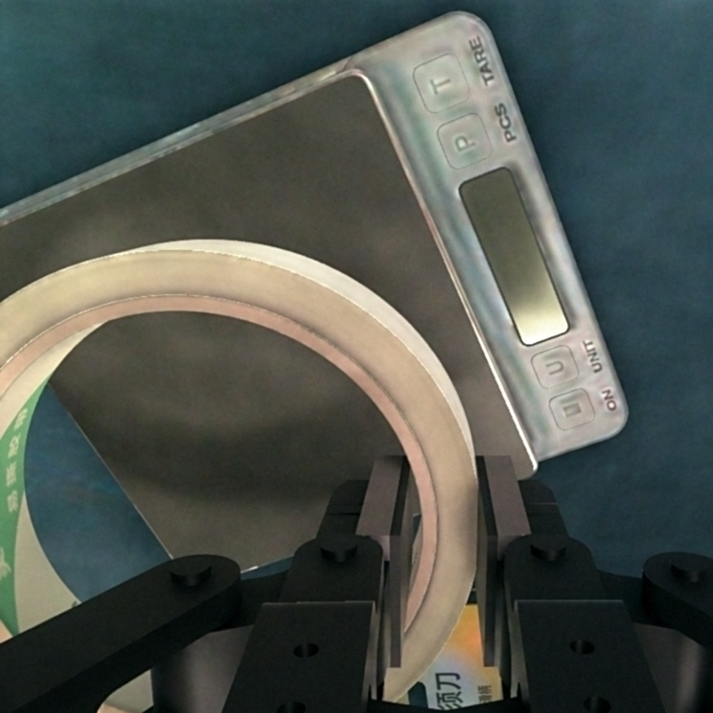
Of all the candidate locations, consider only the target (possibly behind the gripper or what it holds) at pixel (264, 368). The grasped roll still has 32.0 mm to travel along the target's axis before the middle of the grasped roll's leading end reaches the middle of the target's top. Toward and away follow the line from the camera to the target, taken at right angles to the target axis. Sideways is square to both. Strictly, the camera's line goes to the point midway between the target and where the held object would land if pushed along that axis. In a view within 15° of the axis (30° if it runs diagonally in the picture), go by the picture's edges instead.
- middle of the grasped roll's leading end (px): (226, 487)
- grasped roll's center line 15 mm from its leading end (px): (205, 518)
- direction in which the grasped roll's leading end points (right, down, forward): [-0.06, -0.23, 0.97]
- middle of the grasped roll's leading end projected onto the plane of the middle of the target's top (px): (267, 409)
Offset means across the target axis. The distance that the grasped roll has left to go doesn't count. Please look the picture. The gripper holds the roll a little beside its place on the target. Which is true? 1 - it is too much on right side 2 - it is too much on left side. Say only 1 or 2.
1
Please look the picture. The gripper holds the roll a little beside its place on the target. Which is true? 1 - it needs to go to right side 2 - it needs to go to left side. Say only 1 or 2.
2
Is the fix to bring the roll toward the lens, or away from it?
Toward the lens, 9 mm.
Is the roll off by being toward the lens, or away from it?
Away from the lens, 9 mm.
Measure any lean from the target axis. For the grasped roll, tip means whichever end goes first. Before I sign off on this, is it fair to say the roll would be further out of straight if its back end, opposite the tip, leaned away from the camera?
No
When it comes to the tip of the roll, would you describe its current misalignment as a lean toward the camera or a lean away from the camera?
Away
